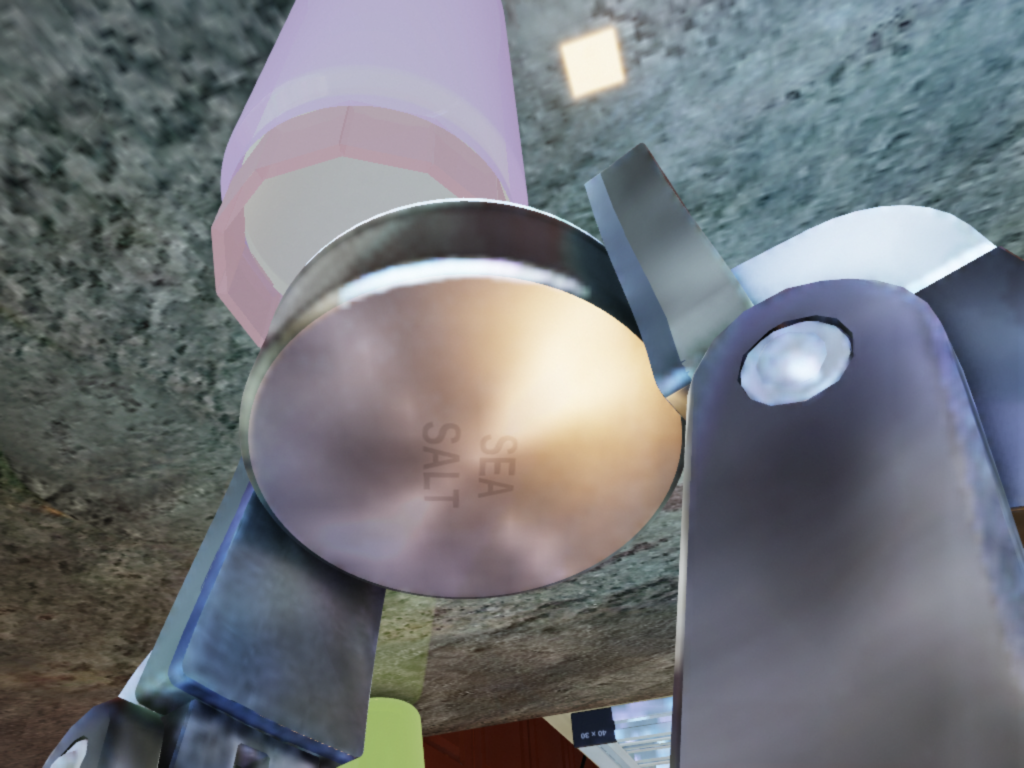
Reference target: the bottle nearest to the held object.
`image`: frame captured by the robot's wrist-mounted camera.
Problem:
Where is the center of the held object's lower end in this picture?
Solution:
[469, 383]

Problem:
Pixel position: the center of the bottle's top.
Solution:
[369, 286]

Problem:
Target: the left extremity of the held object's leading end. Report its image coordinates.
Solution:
[269, 367]

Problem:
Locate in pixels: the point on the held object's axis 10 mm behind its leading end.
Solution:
[469, 440]

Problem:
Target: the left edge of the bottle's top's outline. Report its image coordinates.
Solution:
[210, 273]

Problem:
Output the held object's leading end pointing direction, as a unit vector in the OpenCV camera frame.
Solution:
[-0.05, -0.59, 0.80]

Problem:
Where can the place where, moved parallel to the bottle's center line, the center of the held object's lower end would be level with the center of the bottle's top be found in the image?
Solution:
[468, 297]

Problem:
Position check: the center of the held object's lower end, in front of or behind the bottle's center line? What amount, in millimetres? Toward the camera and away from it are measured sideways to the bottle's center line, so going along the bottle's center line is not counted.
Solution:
behind, 0.5 mm

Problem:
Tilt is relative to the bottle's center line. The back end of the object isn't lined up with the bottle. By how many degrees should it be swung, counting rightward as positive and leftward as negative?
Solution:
+2°

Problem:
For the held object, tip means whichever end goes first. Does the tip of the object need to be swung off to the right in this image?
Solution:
No.

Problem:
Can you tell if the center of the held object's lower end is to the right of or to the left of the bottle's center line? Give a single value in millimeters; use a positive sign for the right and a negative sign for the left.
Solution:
12.8

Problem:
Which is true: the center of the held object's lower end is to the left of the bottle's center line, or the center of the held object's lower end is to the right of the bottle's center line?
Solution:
right

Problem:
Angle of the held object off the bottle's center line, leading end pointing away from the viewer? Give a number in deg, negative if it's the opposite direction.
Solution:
11
